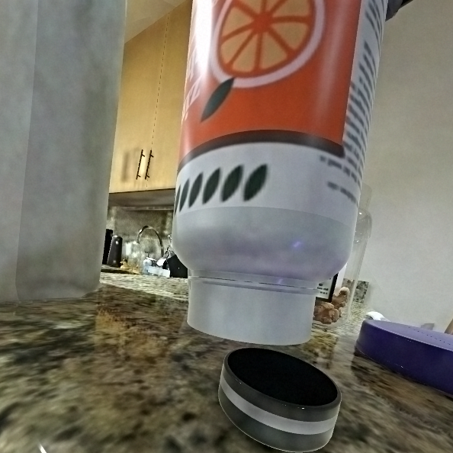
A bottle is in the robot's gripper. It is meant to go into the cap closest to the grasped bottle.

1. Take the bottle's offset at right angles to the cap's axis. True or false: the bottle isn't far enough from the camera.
True

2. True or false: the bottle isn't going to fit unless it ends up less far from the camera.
False

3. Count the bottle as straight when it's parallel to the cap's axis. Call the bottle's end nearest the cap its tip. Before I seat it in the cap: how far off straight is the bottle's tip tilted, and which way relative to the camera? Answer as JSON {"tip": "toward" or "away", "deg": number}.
{"tip": "toward", "deg": 2}

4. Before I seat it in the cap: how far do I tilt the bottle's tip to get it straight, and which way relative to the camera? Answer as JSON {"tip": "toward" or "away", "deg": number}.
{"tip": "away", "deg": 2}

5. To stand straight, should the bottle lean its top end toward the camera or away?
toward

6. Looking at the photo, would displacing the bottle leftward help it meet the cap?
No

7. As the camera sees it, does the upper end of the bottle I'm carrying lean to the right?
No
